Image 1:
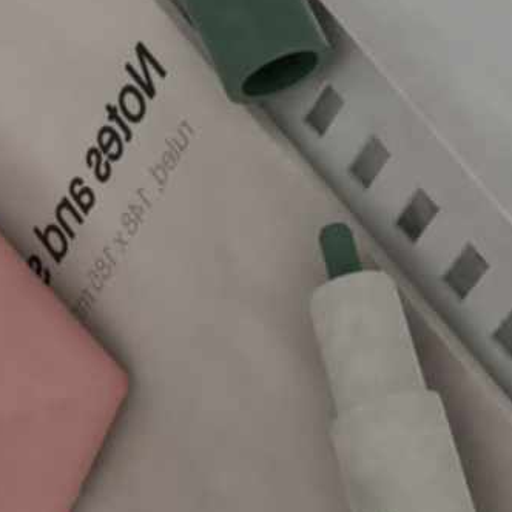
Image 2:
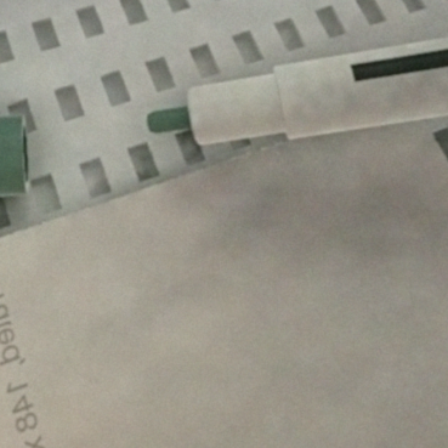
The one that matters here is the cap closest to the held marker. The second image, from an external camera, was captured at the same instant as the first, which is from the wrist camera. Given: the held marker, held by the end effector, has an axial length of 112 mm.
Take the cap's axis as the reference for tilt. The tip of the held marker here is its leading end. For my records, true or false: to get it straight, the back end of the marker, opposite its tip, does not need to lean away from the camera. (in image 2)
False
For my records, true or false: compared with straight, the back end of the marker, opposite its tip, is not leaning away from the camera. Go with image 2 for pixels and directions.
True
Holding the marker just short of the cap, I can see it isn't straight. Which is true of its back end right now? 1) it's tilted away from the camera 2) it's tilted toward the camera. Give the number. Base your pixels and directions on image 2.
2
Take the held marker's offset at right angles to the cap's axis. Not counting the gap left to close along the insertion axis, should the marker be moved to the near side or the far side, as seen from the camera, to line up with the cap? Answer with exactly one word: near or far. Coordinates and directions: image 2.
far
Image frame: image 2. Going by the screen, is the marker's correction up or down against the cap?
The correction is down on the screen.
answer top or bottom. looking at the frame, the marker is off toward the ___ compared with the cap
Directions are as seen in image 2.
top
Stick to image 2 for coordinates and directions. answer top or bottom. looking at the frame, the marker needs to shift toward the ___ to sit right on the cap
bottom
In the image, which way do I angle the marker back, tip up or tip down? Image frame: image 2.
Tip up
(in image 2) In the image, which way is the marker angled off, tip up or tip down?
Tip down
